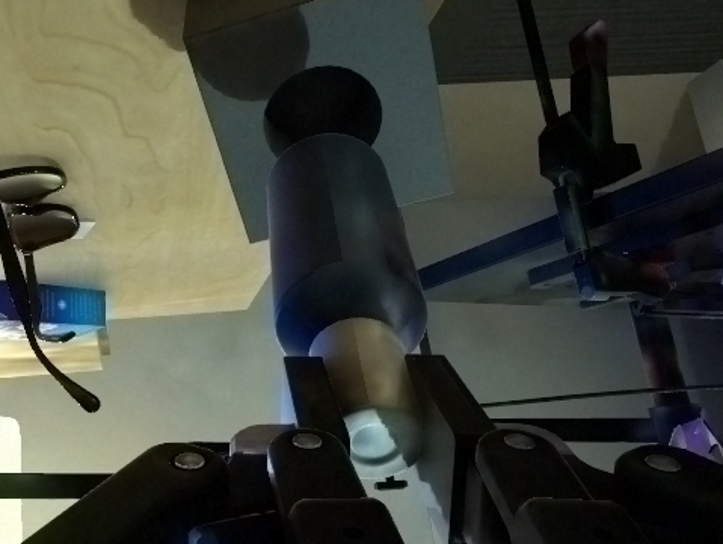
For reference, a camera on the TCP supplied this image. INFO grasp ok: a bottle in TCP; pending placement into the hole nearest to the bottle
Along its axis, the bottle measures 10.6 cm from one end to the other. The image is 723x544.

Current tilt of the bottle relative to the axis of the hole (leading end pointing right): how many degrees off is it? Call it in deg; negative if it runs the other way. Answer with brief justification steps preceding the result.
Leading end at [325, 183]
50 mm back along its center line: [346, 279]
If it were straight, that would be at [348, 277]
The difference has a component of 2.2 px left
At about 4.08 px/mm, that's 2.2 / 4.08 = 0.5 mm
Its rear end leans asin(0.5 / 50) = 1° that way, so its leading end points right
=> 1
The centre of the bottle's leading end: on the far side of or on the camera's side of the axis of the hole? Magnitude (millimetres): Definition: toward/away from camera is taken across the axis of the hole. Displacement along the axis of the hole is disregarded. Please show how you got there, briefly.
Leading end at [325, 183], hole at [322, 121]
Gap along the axis ≈ 31.4 mm
Pushed straight in, it lands at [315, 139]
Its miss has a component of 15.3 px away from the camera
Scale that way ≈ 2.74 px/mm
Offset = 15.3 / 2.74 = 5.6 mm
=> far side, 5.6 mm
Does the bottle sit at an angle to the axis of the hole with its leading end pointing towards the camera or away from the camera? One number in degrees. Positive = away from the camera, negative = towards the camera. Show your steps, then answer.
If it were straight, the bottle would be seen about 29° from end-on
It's seen about 29° from end-on
Its rear end leans 29 - 29 = 0°
=> 0
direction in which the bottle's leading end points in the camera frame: [0.05, -0.55, 0.83]
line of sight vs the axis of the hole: 25 deg
